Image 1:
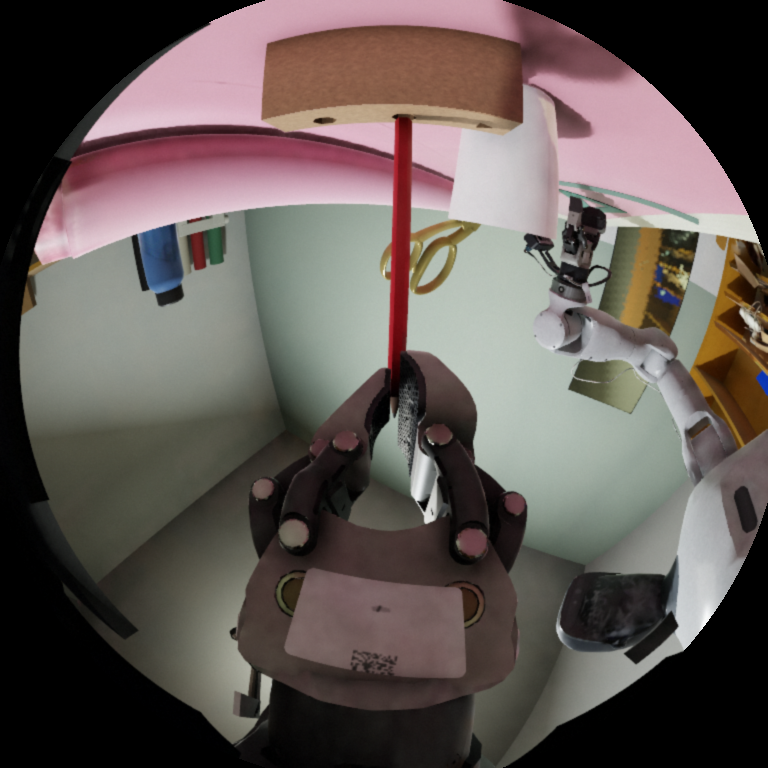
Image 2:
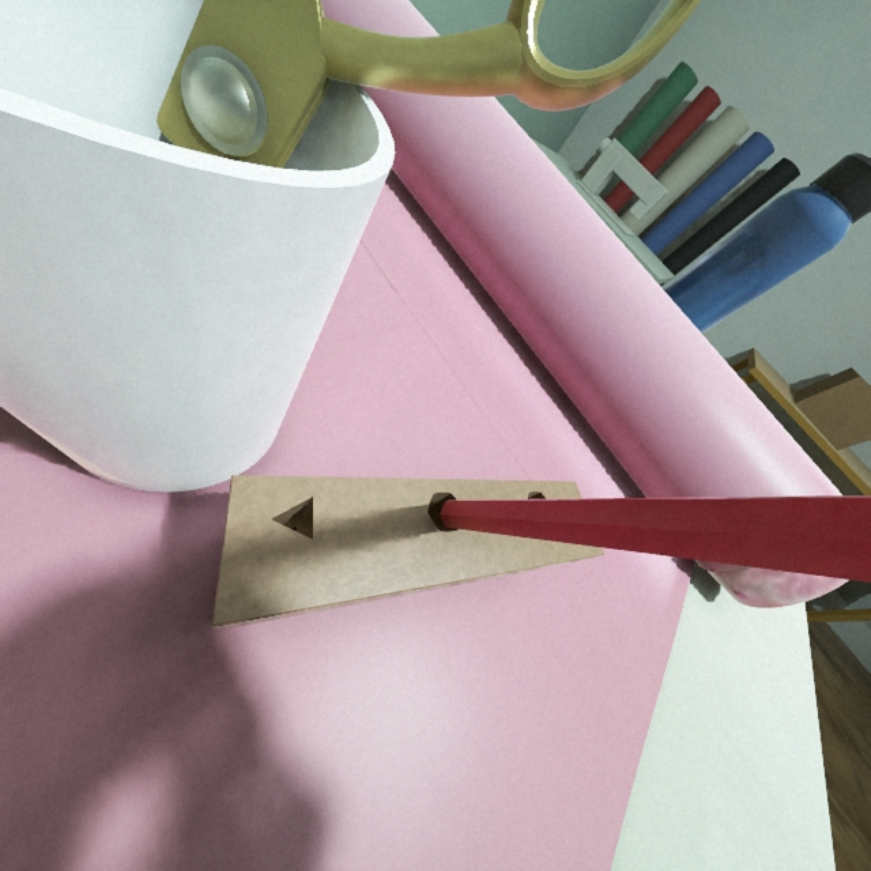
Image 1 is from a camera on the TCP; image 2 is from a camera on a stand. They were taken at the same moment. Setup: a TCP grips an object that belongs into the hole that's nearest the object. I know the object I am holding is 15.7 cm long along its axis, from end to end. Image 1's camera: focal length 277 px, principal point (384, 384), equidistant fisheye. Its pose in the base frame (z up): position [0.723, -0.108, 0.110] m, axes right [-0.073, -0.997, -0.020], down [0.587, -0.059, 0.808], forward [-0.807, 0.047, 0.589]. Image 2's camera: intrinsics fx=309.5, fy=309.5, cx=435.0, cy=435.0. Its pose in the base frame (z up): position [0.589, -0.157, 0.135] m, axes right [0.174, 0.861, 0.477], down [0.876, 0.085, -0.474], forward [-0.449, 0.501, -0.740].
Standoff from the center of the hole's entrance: 0.29 cm
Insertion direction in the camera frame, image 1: [0.02, -0.81, -0.59]
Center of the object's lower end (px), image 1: (403, 121)
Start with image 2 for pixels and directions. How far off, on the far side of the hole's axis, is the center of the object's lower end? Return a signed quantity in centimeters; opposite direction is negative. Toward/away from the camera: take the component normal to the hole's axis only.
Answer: -0.05
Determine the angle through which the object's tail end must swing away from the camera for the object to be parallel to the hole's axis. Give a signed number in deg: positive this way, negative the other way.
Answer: +7.5
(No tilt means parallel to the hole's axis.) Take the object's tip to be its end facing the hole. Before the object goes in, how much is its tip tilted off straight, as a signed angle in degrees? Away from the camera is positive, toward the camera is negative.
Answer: +7.5°
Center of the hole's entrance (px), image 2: (446, 511)
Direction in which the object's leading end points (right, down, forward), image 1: [0.03, -0.95, -0.31]
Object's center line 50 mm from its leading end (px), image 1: (402, 203)
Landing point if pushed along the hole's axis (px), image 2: (447, 516)
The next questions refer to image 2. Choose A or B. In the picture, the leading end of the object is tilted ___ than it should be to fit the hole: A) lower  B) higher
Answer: B
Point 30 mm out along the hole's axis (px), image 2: (511, 473)
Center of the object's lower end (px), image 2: (452, 513)
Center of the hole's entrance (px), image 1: (403, 117)
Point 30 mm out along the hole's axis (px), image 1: (402, 167)
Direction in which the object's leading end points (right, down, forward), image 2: [-0.50, 0.18, 0.85]
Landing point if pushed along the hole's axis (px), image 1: (403, 116)
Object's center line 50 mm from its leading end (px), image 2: (625, 523)
